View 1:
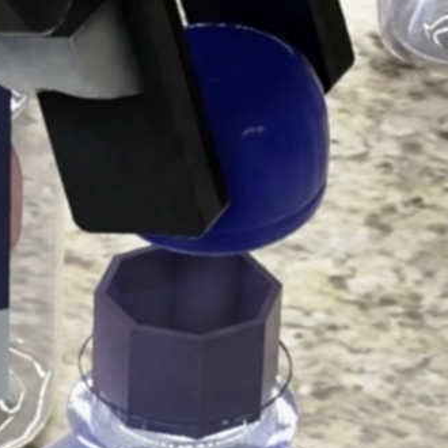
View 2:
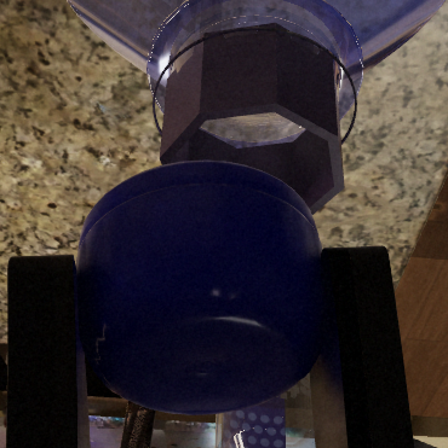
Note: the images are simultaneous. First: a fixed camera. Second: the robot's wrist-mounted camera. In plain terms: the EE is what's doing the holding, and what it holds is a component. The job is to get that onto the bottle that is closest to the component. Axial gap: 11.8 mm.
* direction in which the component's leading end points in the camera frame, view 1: [0.02, 0.76, 0.65]
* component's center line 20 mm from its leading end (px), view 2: (206, 364)
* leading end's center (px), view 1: (214, 192)

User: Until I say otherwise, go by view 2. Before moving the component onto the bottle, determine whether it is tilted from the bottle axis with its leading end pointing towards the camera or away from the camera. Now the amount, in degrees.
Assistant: towards, 1°
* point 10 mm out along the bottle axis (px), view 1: (191, 227)
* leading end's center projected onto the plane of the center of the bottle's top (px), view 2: (201, 172)
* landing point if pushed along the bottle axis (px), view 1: (211, 263)
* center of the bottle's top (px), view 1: (188, 288)
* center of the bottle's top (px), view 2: (253, 173)
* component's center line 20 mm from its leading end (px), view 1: (212, 74)
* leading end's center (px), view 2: (197, 236)

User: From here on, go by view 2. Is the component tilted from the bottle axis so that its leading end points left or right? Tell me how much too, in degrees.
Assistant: left, 6°
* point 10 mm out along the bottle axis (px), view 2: (252, 227)

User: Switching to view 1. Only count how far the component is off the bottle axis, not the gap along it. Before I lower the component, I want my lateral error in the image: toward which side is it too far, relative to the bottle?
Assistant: The right.

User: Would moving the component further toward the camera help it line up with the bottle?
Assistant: Yes

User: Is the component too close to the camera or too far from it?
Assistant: Too far
